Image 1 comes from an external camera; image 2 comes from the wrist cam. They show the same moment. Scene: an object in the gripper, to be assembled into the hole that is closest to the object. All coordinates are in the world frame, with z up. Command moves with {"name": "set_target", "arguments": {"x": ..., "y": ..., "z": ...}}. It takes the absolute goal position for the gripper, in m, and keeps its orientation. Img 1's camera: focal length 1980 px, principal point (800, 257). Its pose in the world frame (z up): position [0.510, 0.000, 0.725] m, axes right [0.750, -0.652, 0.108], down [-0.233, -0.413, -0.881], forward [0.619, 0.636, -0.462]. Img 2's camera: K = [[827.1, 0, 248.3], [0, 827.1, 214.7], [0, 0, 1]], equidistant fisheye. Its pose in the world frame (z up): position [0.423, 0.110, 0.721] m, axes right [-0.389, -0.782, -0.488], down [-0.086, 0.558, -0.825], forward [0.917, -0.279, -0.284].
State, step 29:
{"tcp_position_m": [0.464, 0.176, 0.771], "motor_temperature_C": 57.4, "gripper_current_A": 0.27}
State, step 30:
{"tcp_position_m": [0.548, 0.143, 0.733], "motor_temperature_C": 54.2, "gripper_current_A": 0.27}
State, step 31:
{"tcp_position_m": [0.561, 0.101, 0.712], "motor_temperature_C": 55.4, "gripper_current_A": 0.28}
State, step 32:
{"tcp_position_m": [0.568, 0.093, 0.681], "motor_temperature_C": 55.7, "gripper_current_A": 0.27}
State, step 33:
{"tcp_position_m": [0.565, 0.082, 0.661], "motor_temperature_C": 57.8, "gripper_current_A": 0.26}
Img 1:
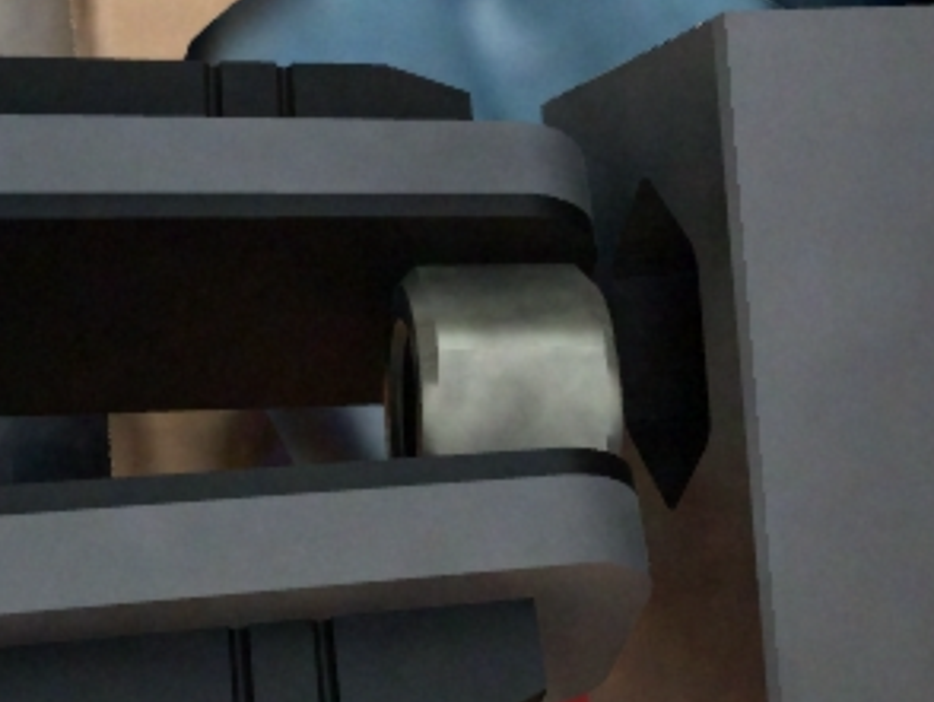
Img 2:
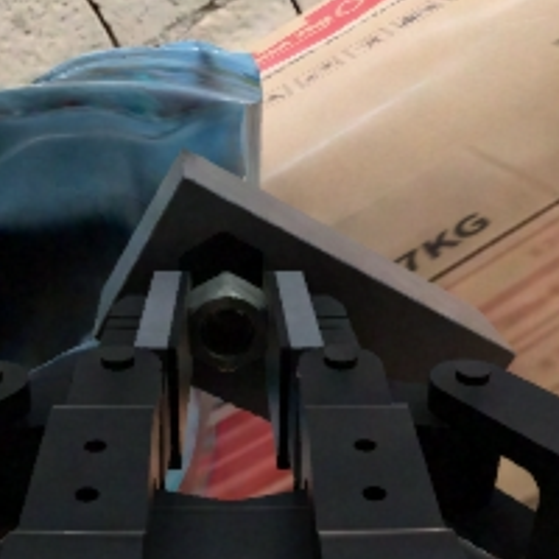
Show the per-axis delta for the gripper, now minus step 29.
[0.101, -0.094, -0.110]

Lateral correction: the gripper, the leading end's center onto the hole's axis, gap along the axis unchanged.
{"name": "set_target", "arguments": {"x": 0.564, "y": 0.080, "z": 0.666}}
